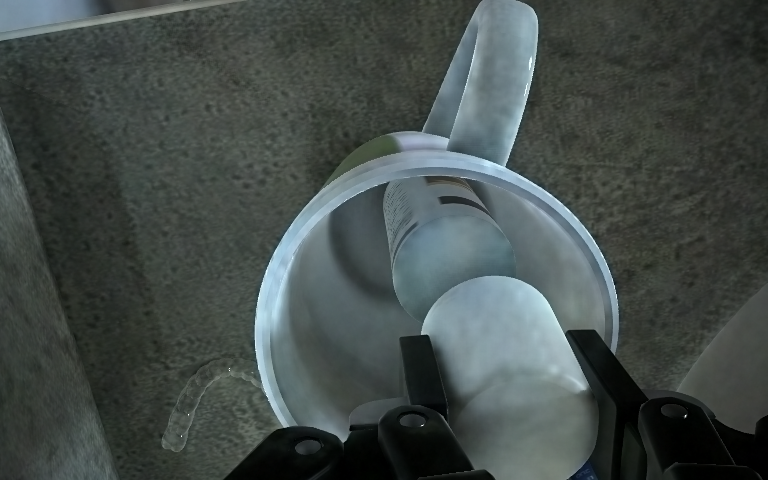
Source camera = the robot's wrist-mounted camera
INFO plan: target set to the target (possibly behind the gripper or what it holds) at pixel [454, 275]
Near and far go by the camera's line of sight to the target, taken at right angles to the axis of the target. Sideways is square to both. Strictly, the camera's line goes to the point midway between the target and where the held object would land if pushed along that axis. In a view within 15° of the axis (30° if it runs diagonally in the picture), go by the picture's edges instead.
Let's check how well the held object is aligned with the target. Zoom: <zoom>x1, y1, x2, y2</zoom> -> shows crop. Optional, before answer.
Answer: <zoom>290, 20, 690, 420</zoom>
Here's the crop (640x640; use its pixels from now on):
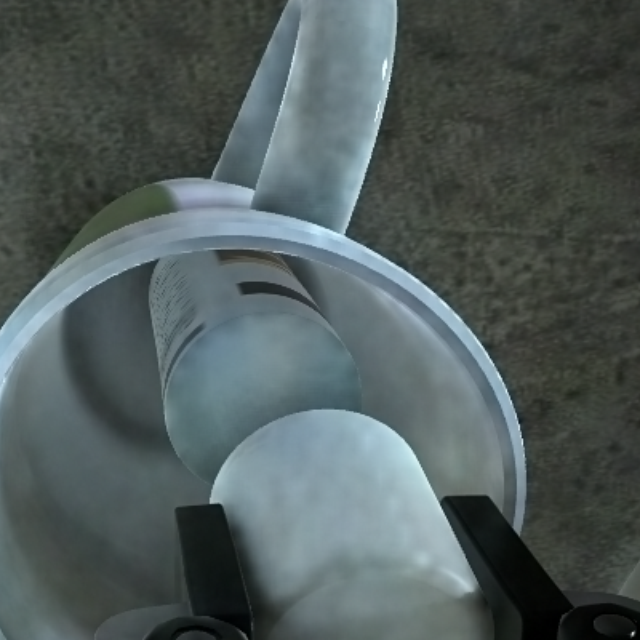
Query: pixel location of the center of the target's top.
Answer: [263, 408]
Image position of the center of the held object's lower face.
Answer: [316, 504]
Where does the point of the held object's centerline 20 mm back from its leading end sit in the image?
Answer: [339, 577]
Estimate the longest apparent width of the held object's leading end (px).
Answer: 218
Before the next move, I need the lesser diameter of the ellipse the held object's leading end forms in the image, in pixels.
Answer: 182
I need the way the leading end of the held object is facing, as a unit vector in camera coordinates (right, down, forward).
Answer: [-0.03, -0.39, 0.92]
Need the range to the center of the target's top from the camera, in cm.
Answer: 19.6 cm
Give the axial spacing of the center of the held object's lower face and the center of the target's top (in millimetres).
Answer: 19.4
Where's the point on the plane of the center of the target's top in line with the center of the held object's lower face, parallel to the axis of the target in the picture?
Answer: [297, 457]
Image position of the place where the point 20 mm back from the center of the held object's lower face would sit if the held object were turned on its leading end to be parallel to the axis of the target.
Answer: [341, 564]
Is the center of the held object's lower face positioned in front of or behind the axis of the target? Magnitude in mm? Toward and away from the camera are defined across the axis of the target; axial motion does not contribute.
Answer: 11.0 mm behind
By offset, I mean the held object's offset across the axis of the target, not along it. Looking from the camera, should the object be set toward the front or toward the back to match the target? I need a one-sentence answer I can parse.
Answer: It should be set toward the front.
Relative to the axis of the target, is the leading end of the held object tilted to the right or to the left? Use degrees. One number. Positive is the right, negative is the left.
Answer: +2
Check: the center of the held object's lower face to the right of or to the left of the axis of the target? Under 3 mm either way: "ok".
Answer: ok
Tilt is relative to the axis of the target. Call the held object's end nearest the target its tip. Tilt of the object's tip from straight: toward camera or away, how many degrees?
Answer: Toward, 6°
